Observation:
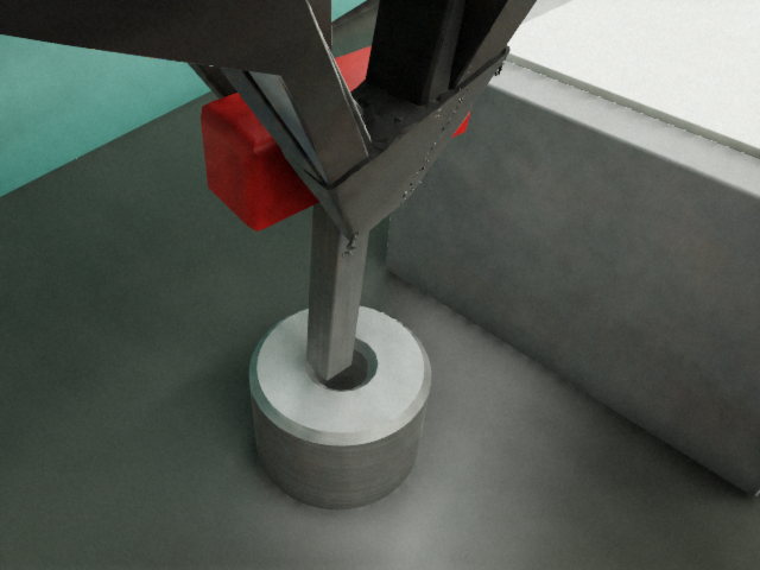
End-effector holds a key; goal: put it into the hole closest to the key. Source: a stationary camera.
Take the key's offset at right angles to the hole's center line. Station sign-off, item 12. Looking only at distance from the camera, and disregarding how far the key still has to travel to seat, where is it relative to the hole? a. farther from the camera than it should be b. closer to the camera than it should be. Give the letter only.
b

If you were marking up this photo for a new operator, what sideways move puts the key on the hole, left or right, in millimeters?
Right, 3 mm

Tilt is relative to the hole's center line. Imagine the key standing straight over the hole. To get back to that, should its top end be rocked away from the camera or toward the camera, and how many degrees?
Away from the camera, 6 degrees.

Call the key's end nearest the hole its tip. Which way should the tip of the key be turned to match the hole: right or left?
Right

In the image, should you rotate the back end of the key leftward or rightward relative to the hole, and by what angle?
Leftward, 2°

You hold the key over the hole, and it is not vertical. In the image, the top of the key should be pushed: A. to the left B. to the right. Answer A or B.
A
